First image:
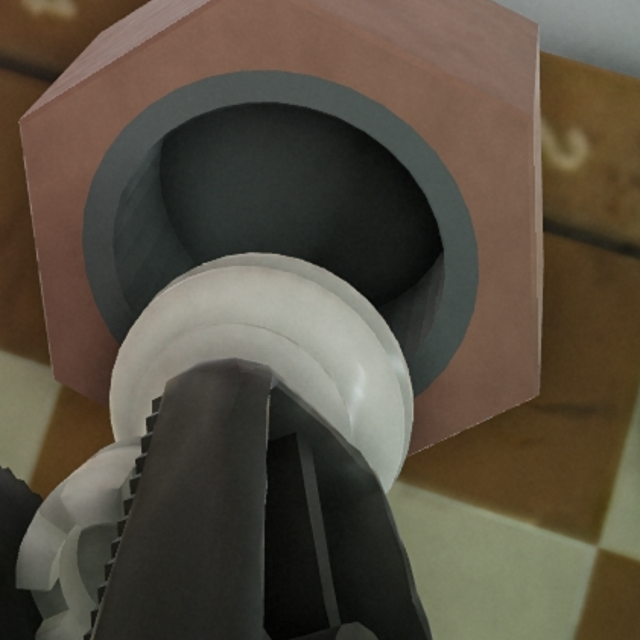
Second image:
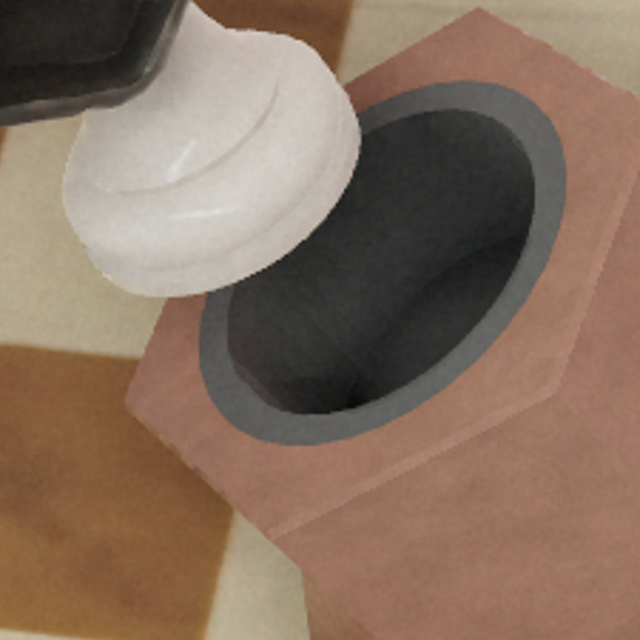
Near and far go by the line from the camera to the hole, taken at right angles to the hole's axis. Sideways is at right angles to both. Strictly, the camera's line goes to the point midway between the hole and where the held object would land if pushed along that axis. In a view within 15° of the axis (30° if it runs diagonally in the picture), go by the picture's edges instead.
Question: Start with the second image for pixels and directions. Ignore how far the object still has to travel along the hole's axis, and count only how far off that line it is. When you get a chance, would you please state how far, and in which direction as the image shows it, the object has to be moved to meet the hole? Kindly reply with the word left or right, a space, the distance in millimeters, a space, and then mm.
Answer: right 3.7 mm

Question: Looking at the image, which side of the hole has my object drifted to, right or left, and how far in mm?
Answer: Left, 3.7 mm

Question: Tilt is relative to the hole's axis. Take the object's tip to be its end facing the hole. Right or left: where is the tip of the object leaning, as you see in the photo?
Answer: left

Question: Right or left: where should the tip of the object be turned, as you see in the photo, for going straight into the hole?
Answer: right

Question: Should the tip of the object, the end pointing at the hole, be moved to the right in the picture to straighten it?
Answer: Yes
